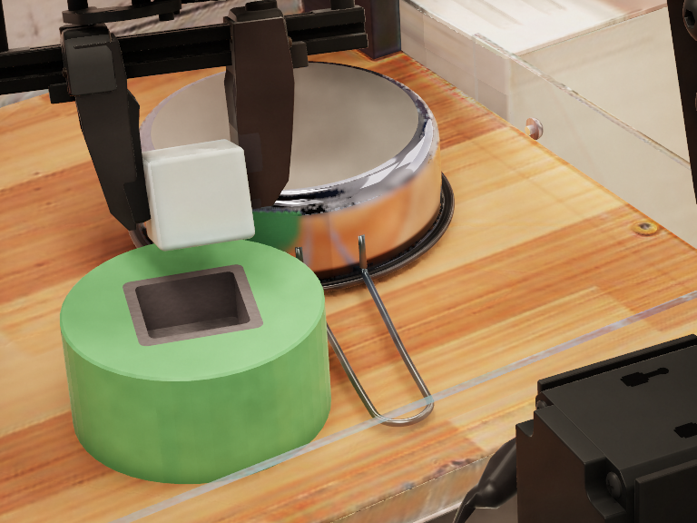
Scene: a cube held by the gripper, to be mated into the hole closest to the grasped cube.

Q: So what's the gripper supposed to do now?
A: Tilt the cube's rear end 21.8° towards the camera, pivoting on its bottom. Move the cube 4.1 mm left and 4.1 mm towards the camera. Then guide it straight in.
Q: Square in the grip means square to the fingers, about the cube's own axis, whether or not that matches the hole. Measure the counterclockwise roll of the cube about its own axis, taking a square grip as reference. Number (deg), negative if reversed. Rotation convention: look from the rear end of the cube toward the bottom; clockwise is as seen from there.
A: +3.5
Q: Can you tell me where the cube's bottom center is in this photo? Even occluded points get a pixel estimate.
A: (201, 239)
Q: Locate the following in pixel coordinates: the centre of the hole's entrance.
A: (192, 304)
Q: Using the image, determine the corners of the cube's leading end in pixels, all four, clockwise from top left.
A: (147, 239), (241, 225), (256, 238), (159, 253)
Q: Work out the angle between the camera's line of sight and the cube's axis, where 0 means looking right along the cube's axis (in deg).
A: 81.1
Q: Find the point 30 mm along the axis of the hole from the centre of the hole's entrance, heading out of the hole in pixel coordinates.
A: (182, 204)
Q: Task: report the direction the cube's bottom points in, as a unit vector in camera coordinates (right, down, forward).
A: [0.12, 0.98, 0.17]
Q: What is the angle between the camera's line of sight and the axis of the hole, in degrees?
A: 57.8
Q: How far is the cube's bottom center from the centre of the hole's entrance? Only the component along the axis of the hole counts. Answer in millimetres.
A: 16.9 mm
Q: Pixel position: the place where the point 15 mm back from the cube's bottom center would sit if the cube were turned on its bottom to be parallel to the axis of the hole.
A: (196, 188)
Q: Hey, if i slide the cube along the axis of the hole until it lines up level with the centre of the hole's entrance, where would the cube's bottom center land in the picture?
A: (206, 294)
